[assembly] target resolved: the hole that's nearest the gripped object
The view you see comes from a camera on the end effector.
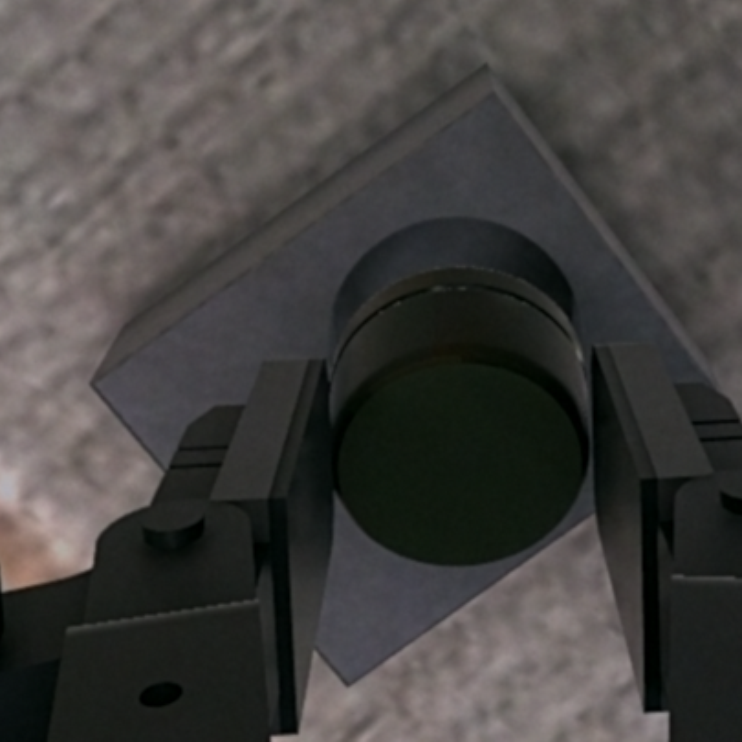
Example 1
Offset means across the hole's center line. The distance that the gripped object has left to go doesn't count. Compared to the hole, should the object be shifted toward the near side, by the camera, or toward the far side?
Toward the far side, 3.2 mm.

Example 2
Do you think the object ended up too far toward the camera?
Yes

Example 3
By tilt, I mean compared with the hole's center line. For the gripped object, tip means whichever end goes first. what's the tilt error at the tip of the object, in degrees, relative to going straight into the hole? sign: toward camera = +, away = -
+11°

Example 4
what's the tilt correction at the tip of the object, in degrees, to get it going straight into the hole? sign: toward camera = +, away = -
-11°

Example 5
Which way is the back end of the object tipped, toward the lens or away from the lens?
Away from the lens
